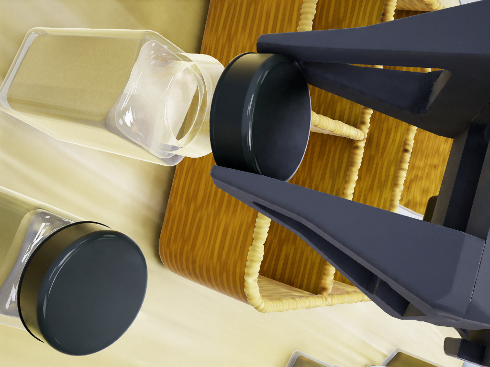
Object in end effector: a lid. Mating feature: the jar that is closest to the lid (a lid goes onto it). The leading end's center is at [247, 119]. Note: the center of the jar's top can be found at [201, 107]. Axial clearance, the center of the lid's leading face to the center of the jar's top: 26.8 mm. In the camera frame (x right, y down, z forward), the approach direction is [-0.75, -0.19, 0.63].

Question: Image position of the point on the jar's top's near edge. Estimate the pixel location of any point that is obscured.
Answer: [163, 101]
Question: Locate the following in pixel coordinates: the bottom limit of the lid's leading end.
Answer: [240, 185]
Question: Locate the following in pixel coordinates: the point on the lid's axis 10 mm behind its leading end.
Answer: [273, 122]
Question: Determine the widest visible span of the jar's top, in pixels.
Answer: 103 px
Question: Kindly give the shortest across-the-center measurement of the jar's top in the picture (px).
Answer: 72 px
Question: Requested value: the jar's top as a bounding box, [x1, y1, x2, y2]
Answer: [162, 54, 236, 158]
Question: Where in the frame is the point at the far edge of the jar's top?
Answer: [235, 112]
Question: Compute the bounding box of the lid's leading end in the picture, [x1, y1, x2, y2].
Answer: [208, 52, 279, 185]
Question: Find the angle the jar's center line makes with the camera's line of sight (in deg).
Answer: 45°
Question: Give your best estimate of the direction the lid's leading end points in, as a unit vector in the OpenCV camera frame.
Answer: [-0.84, -0.13, 0.52]
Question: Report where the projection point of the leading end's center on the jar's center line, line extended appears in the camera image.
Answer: [258, 115]
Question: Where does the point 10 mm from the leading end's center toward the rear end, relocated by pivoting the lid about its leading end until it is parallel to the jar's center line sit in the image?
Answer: [271, 123]
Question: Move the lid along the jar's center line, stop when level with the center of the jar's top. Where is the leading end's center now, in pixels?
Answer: [190, 110]
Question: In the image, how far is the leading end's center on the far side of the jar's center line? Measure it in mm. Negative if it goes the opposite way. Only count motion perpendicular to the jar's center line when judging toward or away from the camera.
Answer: -5.4
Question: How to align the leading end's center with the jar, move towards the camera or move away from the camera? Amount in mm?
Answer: away, 5.4 mm
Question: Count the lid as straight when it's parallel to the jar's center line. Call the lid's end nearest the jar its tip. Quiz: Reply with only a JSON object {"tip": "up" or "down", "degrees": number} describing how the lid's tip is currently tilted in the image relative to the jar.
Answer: {"tip": "down", "degrees": 3}
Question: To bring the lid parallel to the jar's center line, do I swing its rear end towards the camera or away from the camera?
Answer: towards
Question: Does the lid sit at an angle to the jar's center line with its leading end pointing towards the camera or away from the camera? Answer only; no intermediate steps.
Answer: towards
